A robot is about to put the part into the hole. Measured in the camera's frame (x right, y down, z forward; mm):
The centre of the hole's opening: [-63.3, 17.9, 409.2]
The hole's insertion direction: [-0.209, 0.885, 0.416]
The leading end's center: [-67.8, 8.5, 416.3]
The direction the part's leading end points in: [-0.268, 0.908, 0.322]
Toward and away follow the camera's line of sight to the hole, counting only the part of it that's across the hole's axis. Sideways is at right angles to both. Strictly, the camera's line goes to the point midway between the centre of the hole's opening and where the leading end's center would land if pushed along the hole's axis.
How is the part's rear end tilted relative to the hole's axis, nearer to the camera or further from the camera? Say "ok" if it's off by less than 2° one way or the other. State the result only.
further
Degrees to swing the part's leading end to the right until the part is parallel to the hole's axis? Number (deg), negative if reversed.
3.9
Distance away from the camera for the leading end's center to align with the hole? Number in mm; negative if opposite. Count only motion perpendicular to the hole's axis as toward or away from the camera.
-11
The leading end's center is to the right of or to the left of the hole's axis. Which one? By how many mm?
5 mm left
